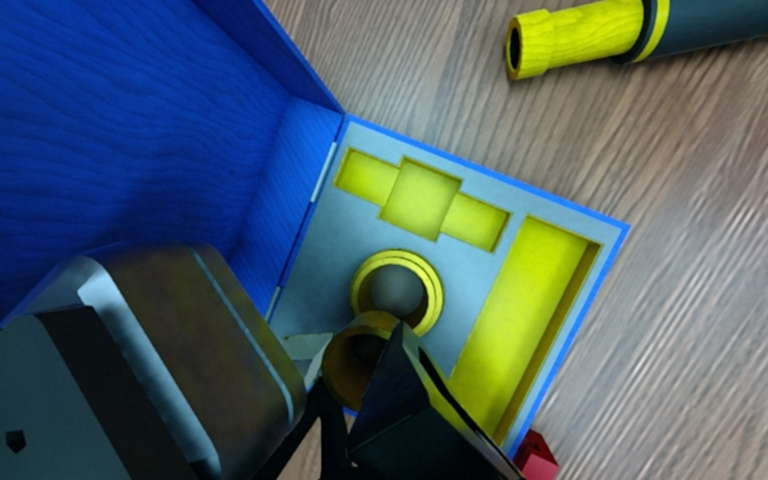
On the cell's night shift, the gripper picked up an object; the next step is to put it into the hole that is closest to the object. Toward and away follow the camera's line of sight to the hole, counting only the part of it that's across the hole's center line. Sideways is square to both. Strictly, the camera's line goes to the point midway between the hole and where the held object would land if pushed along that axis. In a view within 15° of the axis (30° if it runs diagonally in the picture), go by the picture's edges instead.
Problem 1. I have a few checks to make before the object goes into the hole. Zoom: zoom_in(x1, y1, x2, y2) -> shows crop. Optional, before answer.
zoom_in(270, 210, 490, 430)
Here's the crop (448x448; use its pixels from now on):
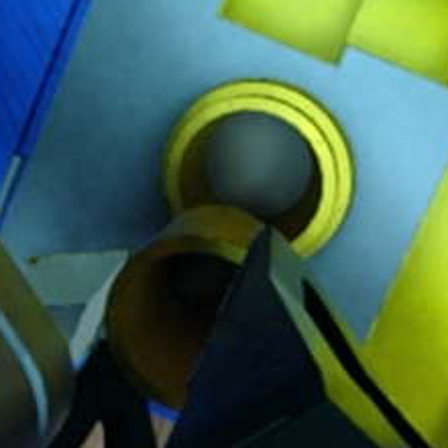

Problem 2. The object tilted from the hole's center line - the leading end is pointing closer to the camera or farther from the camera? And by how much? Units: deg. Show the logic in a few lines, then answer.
Leading end at [219, 265]
30 mm back along its center line: [198, 328]
If it were straight, that would be at [198, 316]
The difference has a component of 10.9 px farther from the camera
At about 4.35 px/mm, that's 10.9 / 4.35 = 2.5 mm
Its tail end leans asin(2.5 / 30) = 5° that way, so its leading end points closer to the camera
=> closer, 5°

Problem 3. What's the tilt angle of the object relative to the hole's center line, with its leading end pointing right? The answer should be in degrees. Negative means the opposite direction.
-2

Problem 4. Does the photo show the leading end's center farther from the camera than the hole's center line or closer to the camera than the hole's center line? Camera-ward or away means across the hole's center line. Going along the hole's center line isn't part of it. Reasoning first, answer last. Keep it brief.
Leading end at [219, 265], hole at [249, 181]
Gap along the axis ≈ 19.5 mm
Pushed straight in, it lands at [229, 240]
Its miss has a component of 62.4 px farther from the camera
Scale that way ≈ 3.29 px/mm
Offset = 62.4 / 3.29 = 19.0 mm
=> farther
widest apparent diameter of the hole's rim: 148 px
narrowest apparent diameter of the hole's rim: 141 px
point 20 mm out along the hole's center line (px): [241, 200]
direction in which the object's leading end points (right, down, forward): [0.13, -0.14, 0.98]
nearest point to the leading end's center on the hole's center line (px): [242, 199]
